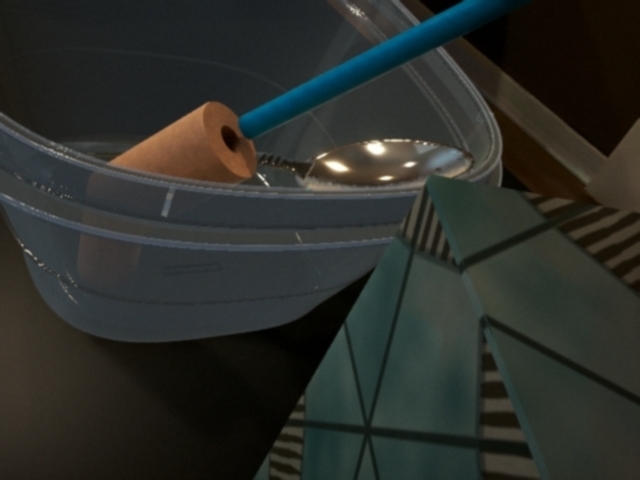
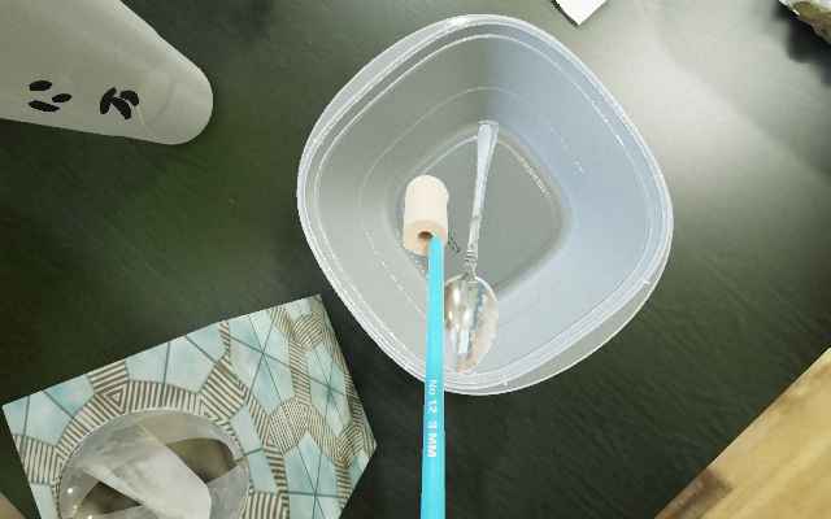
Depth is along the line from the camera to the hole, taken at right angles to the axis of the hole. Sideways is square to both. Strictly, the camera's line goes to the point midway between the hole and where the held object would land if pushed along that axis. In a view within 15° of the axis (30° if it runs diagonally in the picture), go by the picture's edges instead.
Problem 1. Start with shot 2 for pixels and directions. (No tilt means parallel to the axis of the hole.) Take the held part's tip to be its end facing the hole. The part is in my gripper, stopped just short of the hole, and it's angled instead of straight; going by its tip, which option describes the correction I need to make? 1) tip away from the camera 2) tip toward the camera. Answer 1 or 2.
1
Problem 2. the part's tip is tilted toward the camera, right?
yes
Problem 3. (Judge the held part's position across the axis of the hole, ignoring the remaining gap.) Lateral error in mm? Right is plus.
5.7 mm
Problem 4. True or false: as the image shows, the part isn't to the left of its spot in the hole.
True
